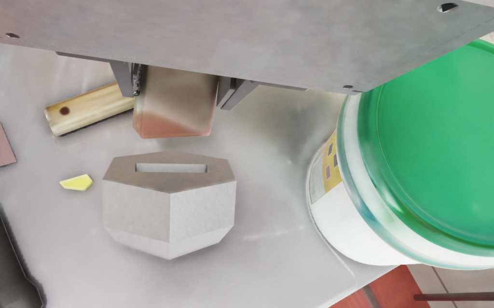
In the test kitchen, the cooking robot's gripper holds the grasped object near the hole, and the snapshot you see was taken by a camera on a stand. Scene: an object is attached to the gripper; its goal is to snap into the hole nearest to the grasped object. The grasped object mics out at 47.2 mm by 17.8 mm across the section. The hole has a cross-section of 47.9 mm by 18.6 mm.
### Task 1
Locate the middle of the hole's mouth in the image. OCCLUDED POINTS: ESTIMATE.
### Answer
(171, 167)
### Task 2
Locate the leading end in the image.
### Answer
(171, 133)
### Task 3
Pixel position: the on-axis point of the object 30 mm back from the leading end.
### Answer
(176, 88)
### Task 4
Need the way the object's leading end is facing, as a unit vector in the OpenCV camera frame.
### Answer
[-0.18, 0.91, 0.38]
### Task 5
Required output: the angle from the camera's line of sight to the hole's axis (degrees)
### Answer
73°
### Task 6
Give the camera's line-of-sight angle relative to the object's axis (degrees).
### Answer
69°
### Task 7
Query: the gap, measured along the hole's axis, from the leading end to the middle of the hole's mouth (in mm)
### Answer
23.3 mm
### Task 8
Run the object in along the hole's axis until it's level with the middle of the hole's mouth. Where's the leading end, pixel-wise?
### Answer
(170, 168)
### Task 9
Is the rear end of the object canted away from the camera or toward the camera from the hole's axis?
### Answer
Toward
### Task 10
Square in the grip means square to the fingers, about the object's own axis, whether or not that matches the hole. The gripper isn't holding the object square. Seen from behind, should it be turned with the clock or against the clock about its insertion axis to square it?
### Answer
It should be turned with the clock.
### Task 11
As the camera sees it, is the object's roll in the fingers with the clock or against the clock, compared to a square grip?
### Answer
against the clock
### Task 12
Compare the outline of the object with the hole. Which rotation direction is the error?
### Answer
Counterclockwise
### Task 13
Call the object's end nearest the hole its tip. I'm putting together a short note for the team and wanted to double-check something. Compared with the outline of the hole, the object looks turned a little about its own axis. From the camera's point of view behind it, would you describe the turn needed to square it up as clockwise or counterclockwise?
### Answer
Clockwise
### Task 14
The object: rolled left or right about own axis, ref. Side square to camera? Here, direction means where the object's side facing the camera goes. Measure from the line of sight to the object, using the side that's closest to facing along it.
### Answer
Right
